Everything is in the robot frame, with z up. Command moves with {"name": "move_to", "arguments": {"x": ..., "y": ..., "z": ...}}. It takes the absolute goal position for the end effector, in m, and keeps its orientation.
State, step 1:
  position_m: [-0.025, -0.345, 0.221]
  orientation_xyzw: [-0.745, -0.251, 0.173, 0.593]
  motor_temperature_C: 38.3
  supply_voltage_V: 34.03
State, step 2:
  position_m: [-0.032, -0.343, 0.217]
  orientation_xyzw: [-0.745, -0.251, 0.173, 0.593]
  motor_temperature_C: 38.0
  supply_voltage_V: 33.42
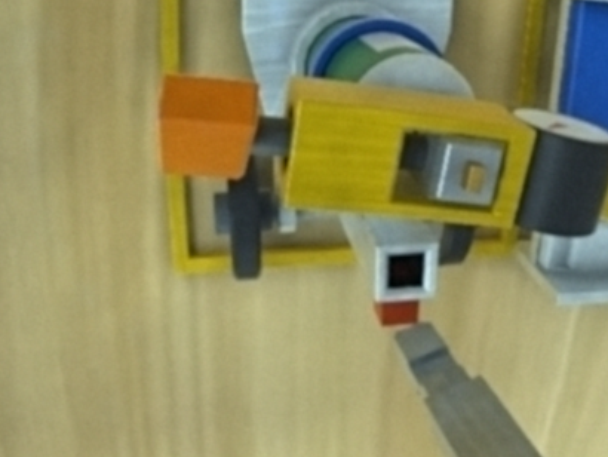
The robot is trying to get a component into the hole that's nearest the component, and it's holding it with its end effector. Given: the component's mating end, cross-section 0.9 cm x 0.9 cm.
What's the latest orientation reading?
[-0.745, -0.251, 0.173, 0.593]

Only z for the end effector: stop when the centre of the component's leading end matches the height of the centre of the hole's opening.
{"name": "move_to", "arguments": {"x": -0.032, "y": -0.343, "z": 0.199}}

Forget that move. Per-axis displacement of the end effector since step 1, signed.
[-0.007, 0.002, -0.004]
